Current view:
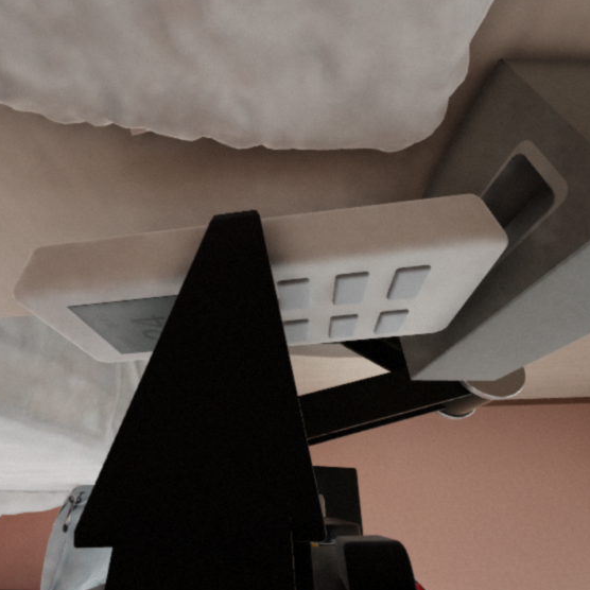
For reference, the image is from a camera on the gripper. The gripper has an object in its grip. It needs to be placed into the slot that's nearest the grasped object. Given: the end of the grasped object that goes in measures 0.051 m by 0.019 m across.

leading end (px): (463, 271)
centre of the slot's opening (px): (475, 243)
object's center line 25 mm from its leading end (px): (384, 279)
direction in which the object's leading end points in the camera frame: [0.99, -0.10, -0.07]
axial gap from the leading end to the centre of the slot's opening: 4 mm
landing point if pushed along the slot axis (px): (475, 271)
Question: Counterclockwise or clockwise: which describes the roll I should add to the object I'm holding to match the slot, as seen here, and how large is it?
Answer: Clockwise, 2°.
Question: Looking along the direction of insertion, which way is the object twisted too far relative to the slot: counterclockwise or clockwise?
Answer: counterclockwise
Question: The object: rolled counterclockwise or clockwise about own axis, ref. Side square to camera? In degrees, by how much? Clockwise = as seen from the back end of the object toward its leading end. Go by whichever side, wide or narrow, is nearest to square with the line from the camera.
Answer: 36 degrees counterclockwise
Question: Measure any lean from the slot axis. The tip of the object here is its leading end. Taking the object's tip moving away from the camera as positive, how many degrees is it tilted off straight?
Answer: -5°
